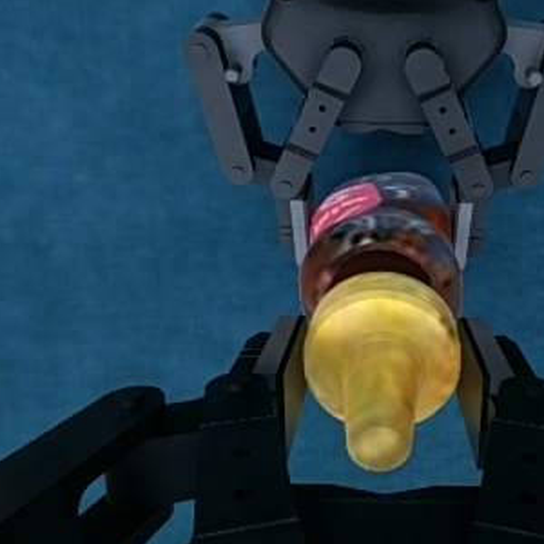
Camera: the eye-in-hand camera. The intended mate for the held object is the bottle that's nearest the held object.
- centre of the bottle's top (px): [380, 313]
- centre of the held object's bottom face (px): [382, 339]
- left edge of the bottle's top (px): [322, 312]
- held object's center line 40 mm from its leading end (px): [380, 426]
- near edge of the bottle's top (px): [380, 257]
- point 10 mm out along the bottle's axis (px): [380, 325]
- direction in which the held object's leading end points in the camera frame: [0.02, -0.31, 0.95]
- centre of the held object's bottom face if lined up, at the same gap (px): [380, 339]
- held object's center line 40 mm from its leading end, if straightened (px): [382, 418]
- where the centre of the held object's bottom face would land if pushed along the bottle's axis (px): [382, 313]
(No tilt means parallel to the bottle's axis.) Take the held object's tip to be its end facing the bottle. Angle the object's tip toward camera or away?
away
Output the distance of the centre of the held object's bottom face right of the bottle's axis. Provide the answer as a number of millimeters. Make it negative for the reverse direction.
+1
